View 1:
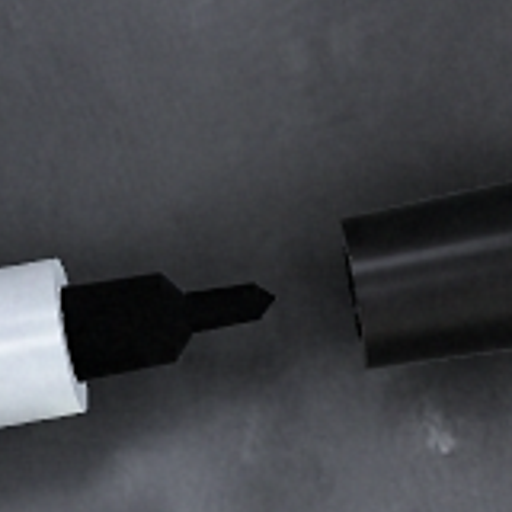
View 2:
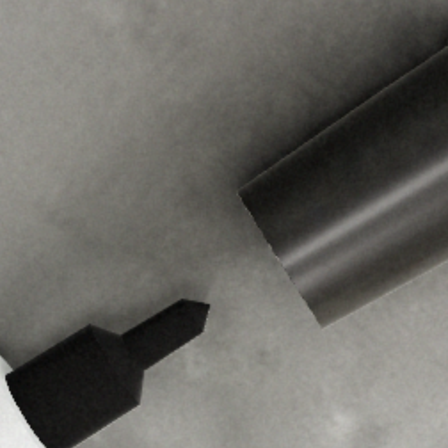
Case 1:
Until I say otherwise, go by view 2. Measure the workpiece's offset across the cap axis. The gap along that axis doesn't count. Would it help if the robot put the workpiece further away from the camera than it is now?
Yes
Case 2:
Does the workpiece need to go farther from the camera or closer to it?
Farther from the camera, by 1.6 mm.
